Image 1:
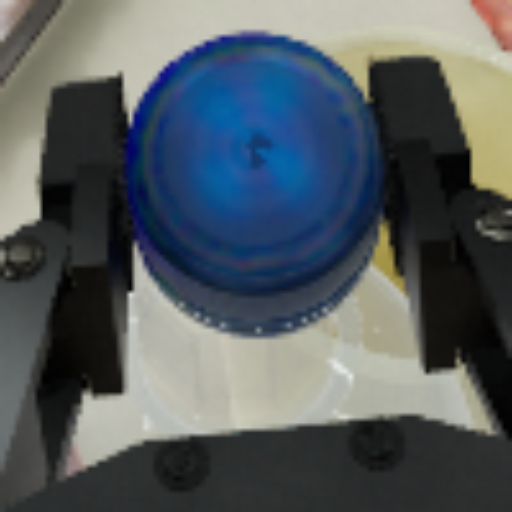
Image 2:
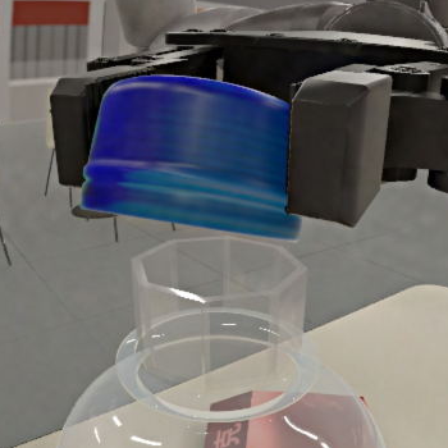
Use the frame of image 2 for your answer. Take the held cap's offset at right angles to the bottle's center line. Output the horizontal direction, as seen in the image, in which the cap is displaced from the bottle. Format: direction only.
left
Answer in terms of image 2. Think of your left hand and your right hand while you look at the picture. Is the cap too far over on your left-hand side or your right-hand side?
It's too far over on the left-hand side.
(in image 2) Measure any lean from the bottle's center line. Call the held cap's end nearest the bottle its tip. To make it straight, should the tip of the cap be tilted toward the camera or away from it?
The tip should be tilted 17° away from the camera.
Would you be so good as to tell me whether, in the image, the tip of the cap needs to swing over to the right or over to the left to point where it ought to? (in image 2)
It needs to swing 9° over to the right.
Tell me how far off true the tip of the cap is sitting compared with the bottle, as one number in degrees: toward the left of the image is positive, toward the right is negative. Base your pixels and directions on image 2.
9°
